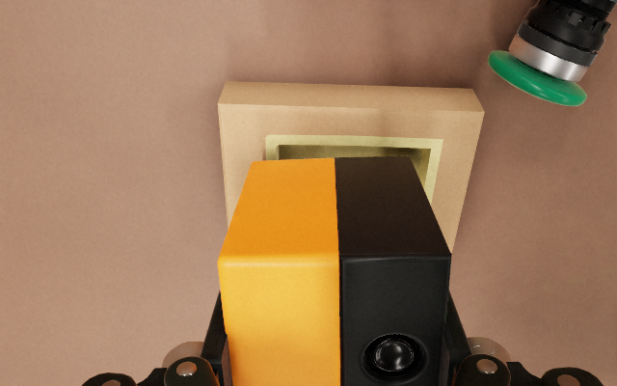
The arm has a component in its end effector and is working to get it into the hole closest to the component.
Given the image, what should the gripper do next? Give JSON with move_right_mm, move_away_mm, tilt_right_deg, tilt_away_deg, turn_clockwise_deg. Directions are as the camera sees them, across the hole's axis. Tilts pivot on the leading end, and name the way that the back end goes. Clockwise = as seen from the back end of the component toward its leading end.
{"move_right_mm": 7.5, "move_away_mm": 4.1, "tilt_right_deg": -1, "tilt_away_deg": 11, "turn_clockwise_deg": 3}
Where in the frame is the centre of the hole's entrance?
[348, 212]
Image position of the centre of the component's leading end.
[331, 232]
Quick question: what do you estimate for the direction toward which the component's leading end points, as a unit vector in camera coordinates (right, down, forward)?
[0.03, -0.40, 0.91]
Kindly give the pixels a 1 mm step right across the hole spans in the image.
2.2
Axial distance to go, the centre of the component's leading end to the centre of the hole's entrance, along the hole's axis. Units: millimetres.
18.9 mm
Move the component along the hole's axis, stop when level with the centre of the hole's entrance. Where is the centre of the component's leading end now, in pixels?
[331, 206]
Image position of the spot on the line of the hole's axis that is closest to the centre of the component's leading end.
[349, 239]
